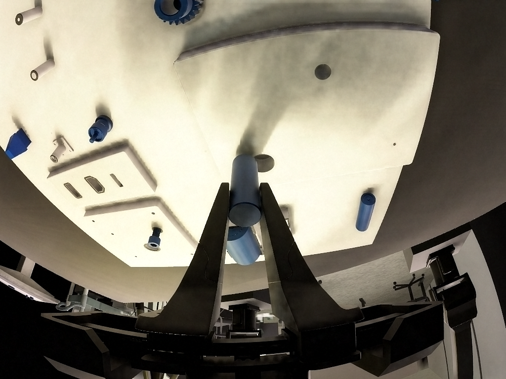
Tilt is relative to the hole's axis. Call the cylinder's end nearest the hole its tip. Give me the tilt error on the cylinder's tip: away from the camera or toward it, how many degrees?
Away from the camera, 13°
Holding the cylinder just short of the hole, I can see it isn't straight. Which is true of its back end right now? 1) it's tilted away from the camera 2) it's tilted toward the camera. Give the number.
2
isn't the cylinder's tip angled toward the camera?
no
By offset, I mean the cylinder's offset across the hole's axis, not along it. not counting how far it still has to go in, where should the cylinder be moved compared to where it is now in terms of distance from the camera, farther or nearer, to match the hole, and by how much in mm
farther, 4 mm
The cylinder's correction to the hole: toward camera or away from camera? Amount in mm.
Away from camera, 4 mm.
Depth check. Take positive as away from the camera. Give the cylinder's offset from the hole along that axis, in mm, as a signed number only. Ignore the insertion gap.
-4
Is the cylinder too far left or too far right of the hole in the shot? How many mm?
Left, 12 mm
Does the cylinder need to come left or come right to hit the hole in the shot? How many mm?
Right, 12 mm
